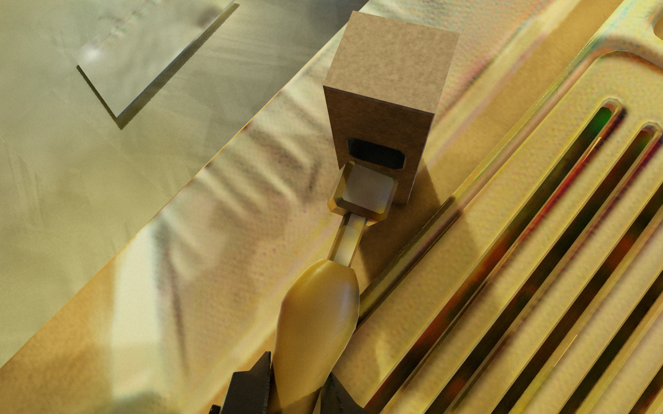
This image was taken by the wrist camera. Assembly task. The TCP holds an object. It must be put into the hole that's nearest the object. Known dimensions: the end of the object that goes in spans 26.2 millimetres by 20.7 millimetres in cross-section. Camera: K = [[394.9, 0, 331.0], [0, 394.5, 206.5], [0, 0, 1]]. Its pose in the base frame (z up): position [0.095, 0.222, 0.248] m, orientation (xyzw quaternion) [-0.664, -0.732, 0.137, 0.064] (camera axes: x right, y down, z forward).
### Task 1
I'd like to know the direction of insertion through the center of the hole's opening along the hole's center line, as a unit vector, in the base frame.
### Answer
[-0.97, 0.23, 0.00]

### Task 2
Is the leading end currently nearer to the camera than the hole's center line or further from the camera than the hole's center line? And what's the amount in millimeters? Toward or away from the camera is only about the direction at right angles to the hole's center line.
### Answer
further, 5 mm

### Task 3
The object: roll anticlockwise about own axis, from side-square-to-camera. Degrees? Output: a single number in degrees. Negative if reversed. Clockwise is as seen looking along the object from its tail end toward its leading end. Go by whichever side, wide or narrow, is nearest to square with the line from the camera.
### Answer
-11.7

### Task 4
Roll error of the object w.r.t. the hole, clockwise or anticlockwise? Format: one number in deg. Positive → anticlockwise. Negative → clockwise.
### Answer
-18.4

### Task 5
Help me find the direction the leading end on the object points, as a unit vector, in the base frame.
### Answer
[-0.98, 0.21, 0.01]

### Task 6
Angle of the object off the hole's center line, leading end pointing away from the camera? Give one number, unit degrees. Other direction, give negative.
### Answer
-0.5

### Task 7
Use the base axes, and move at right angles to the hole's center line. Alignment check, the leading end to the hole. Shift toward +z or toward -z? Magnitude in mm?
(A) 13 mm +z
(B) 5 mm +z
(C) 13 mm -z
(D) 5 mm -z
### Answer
B
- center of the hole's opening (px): (375, 154)
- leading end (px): (370, 171)
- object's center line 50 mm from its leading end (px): (336, 272)
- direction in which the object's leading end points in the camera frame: [0.32, -0.92, 0.23]
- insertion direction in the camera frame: [0.33, -0.91, 0.24]
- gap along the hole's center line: 7 mm
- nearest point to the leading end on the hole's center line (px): (371, 167)
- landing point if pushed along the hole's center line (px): (374, 158)
